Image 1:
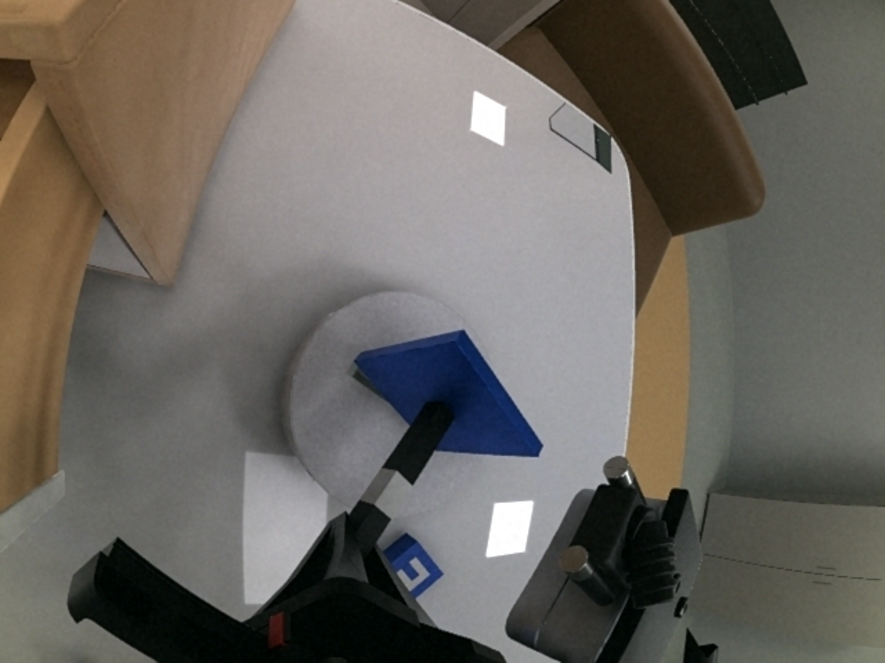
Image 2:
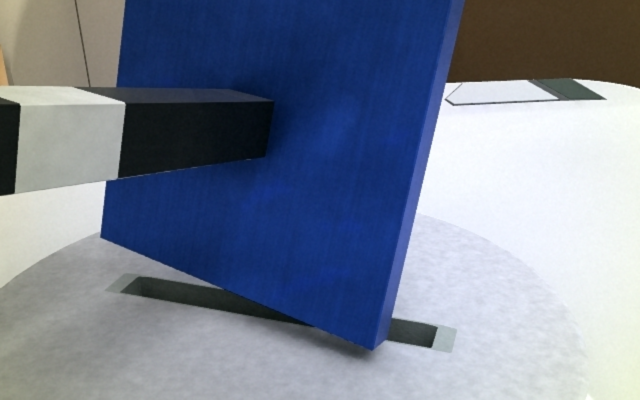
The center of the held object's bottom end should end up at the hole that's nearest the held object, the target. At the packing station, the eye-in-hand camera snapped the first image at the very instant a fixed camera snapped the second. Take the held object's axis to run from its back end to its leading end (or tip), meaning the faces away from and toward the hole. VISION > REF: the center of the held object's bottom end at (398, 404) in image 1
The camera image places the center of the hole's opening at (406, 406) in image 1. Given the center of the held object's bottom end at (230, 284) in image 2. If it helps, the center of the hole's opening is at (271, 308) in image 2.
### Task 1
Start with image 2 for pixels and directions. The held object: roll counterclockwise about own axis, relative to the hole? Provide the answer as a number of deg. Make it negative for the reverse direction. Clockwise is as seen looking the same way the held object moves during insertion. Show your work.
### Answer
Across its leading end, its midline runs from (110, 235) to (379, 345)
Matched to the hole, that would run from (90, 241) to (390, 333)
So it's rolled about 11° clockwise
Answer: -11
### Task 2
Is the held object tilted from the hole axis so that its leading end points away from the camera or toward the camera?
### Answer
toward
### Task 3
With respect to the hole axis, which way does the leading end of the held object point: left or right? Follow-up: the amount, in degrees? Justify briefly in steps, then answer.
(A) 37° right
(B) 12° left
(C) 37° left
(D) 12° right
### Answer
Leading end at (230, 284)
50 mm back along its center line: (266, 66)
If it were straight, that would be at (215, 66)
The difference has a component of 51.2 px right
At about 4.89 px/mm, that's 51.2 / 4.89 = 10.5 mm
Its back end leans asin(10.5 / 50) = 12° that way, so its leading end points left
Answer: B
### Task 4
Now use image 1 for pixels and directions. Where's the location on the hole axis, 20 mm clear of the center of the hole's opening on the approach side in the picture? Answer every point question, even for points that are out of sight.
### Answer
(422, 409)
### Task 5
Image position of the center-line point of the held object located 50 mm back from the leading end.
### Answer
(462, 402)
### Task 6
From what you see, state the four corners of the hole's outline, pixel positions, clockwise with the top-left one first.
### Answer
(360, 363), (455, 431), (448, 443), (352, 376)
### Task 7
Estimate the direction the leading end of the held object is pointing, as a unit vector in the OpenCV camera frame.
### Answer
[-0.69, 0.16, 0.70]
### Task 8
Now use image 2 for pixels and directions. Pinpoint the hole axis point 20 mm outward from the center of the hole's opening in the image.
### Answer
(267, 231)
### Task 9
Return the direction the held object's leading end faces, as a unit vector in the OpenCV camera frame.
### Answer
[-0.18, 0.95, 0.25]
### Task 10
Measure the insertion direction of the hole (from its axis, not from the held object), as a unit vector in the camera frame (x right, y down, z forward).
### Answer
[0.01, 0.92, 0.39]
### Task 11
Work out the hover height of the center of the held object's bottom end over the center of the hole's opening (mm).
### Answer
6.9 mm
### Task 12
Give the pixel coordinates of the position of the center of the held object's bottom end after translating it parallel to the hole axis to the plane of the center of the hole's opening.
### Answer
(232, 310)
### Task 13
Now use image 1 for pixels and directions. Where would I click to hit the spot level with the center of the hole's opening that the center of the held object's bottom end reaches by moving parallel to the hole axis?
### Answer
(393, 404)
